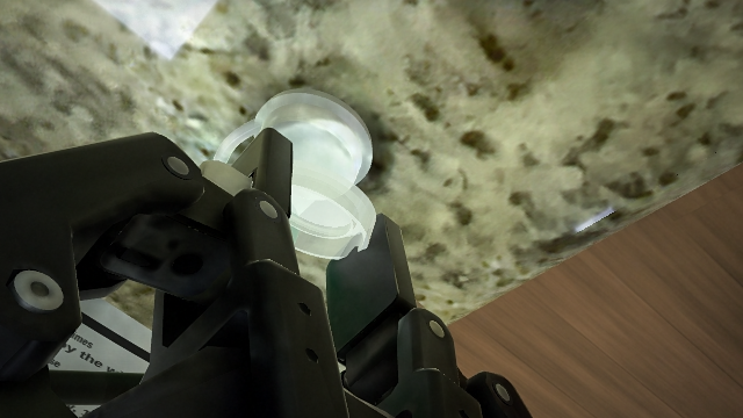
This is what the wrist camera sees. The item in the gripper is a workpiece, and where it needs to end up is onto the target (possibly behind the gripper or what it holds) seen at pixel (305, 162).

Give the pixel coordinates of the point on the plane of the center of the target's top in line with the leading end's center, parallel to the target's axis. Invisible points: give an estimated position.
[325, 174]
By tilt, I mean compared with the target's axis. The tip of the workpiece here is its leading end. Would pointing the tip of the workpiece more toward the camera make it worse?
Yes
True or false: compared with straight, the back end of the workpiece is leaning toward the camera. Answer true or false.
false
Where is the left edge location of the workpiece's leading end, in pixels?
[257, 172]
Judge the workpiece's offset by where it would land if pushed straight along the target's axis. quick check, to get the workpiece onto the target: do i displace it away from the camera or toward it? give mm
toward the camera, 1 mm
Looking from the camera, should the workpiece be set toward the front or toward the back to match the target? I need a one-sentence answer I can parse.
It should be set toward the front.
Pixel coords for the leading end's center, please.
[316, 199]
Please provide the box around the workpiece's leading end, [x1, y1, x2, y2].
[257, 158, 376, 235]
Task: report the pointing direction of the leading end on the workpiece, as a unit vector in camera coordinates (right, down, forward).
[0.33, -0.80, 0.49]
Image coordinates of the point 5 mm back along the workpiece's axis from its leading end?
[308, 215]
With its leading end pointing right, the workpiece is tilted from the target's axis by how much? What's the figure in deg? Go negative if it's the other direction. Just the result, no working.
3.6
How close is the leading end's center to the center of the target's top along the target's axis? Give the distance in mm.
10 mm
